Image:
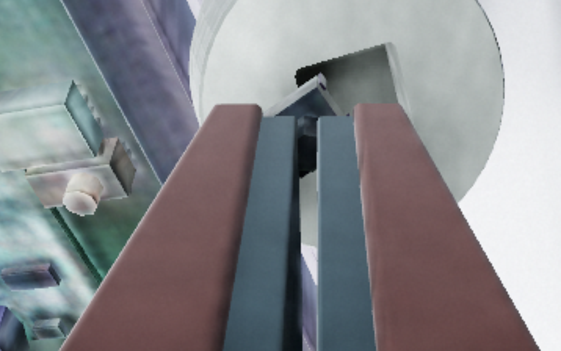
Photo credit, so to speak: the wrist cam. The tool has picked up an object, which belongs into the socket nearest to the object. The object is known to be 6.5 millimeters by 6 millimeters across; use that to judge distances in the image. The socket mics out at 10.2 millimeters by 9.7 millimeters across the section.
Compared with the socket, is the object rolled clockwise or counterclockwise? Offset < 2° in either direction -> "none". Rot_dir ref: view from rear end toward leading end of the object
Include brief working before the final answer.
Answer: Across its leading end, its midline runs from (280, 136) to (337, 96)
Matched to the socket, that would run from (274, 124) to (342, 107)
So it's rolled about 21° counterclockwise
Answer: counterclockwise
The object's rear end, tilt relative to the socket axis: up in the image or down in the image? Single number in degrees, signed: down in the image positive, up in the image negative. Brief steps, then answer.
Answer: Leading end at (308, 116)
10 mm back along its center line: (308, 151)
If it were straight, that would be at (326, 142)
The difference has a component of 8.0 px down in the image
At about 11.7 px/mm, that's 8.0 / 11.7 = 0.7 mm
Its rear end leans asin(0.7 / 10) = 4° that way, so its leading end points up in the image
Answer: 4
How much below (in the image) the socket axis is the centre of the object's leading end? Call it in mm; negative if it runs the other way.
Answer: -0.5
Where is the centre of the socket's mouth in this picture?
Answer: (356, 104)
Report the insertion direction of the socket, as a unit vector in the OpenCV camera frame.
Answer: [-0.19, -0.45, 0.87]
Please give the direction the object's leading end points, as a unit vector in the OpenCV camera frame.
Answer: [-0.04, -0.52, 0.85]
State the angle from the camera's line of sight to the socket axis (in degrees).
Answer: 16°
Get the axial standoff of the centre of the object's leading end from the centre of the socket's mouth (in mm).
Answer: 6.2 mm
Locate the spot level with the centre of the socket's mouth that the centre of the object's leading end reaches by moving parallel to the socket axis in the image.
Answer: (299, 102)
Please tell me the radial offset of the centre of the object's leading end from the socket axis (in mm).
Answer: 5.6 mm
